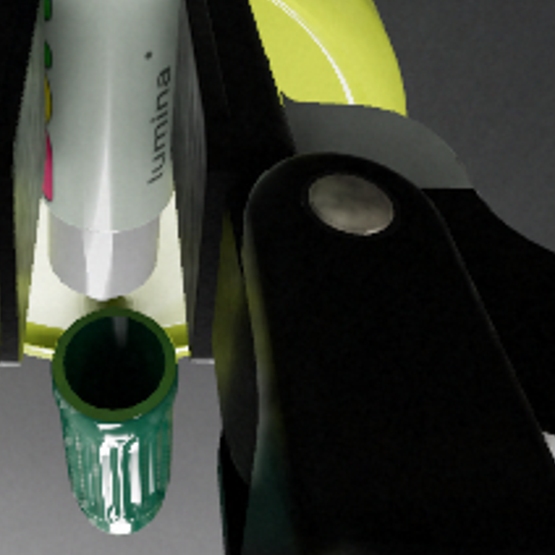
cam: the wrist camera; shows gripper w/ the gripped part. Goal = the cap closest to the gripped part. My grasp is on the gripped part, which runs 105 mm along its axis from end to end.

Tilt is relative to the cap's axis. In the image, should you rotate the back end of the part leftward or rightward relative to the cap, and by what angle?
Leftward, 3°
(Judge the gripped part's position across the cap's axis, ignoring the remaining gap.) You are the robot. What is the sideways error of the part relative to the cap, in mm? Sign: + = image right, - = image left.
-1 mm
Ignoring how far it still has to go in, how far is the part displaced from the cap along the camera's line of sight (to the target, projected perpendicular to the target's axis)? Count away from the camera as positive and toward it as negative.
-6 mm
